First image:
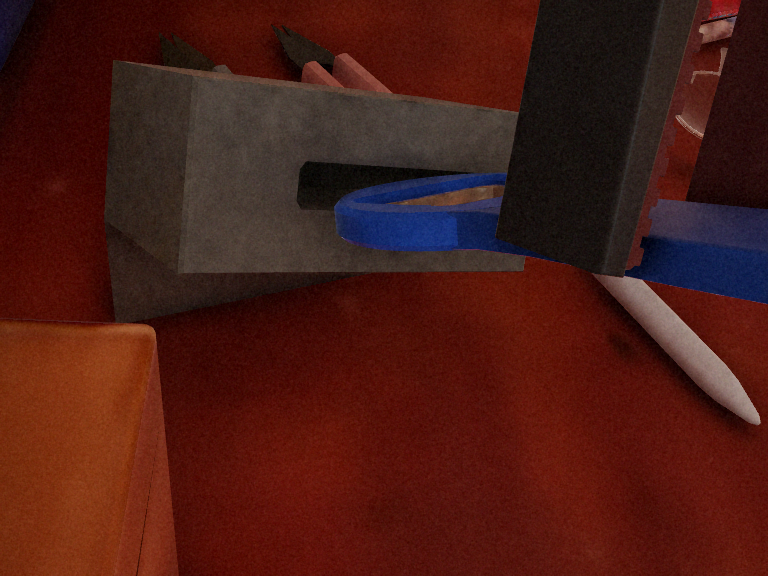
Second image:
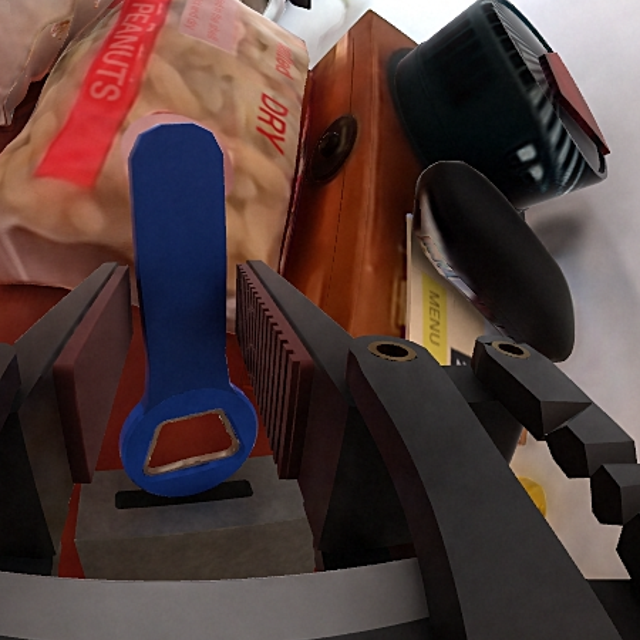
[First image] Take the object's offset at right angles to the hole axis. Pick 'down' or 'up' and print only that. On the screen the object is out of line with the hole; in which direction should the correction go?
up
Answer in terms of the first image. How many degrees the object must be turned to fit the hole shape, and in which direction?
11° clockwise
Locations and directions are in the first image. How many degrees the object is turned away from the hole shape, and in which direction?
11° counterclockwise
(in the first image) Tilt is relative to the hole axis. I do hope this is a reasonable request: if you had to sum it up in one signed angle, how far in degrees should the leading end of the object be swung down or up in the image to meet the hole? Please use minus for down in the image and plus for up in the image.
+6°
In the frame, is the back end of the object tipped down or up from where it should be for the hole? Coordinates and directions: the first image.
up
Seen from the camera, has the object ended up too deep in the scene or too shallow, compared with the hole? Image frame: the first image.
Too shallow
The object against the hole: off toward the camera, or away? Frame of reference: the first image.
toward the camera
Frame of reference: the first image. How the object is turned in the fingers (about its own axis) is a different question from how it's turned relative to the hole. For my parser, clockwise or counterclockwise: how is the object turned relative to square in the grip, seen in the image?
counterclockwise
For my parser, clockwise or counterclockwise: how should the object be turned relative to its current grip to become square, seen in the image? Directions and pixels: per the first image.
clockwise
